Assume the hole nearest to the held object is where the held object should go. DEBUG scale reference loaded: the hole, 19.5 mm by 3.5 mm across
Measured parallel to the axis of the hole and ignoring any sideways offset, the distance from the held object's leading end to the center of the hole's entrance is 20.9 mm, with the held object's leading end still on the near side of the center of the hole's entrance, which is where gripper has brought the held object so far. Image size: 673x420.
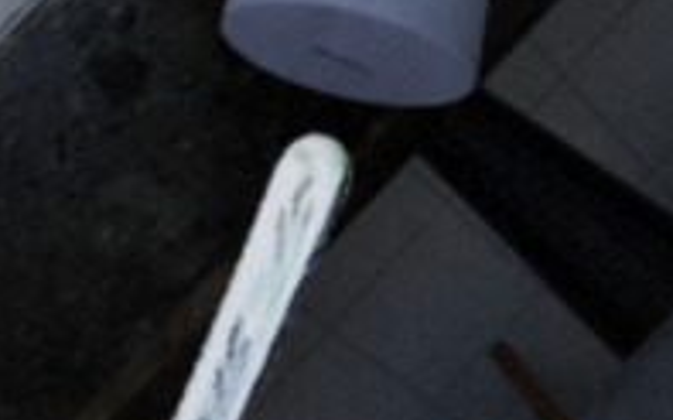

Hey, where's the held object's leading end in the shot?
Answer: (331, 137)
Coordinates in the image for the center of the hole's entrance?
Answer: (343, 60)
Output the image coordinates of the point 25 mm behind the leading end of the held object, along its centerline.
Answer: (290, 230)
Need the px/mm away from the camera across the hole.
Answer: 1.2
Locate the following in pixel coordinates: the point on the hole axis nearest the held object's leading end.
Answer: (325, 135)
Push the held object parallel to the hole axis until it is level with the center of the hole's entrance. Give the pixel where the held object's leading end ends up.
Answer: (348, 62)
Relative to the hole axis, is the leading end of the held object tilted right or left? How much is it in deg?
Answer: 11° right
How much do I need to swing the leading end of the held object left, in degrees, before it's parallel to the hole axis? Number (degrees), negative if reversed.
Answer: 11
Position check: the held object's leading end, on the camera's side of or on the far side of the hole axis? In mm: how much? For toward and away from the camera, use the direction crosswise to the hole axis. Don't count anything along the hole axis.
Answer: Can't tell exactly from this view: probably between 10.0 mm to the camera's side and 2.0 mm to the far side. A closer look or another angle would help.
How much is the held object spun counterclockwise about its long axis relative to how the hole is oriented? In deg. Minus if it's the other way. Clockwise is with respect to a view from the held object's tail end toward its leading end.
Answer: 16
